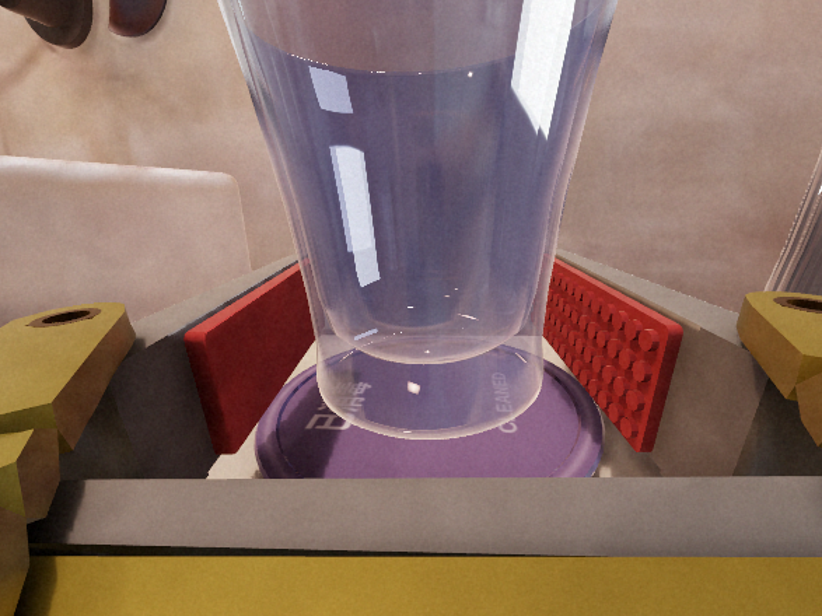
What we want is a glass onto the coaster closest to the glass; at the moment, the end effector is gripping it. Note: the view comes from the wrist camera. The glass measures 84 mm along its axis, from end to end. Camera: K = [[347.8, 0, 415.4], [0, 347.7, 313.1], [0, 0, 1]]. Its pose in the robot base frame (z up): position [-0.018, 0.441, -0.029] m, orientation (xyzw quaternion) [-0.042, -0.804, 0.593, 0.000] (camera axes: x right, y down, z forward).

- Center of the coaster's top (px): (425, 393)
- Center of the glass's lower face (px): (428, 370)
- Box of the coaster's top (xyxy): [253, 336, 605, 538]
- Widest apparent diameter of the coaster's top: 352 px
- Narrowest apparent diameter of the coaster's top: 203 px
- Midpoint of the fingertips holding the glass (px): (425, 287)
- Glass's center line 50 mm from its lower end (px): (423, 189)
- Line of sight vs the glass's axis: 60.0 degrees
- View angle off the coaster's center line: 59.7 degrees
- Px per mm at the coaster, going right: 3.6
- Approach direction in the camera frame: [0.05, 0.95, 0.30]
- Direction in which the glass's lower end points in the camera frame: [0.04, 0.93, 0.35]
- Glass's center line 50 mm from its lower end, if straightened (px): (420, 190)
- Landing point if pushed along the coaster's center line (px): (428, 383)
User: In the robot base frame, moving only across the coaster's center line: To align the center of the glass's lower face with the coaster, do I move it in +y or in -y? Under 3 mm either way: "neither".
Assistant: +y
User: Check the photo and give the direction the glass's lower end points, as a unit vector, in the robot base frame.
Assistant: [0.01, -0.06, -1.00]
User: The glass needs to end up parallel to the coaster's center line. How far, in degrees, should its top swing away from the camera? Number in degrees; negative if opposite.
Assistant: 3.4
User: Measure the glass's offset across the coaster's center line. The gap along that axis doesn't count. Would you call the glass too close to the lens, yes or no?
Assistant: No
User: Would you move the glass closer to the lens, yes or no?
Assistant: Yes
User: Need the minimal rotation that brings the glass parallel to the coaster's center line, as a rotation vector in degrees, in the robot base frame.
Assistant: [3, 1, 0]
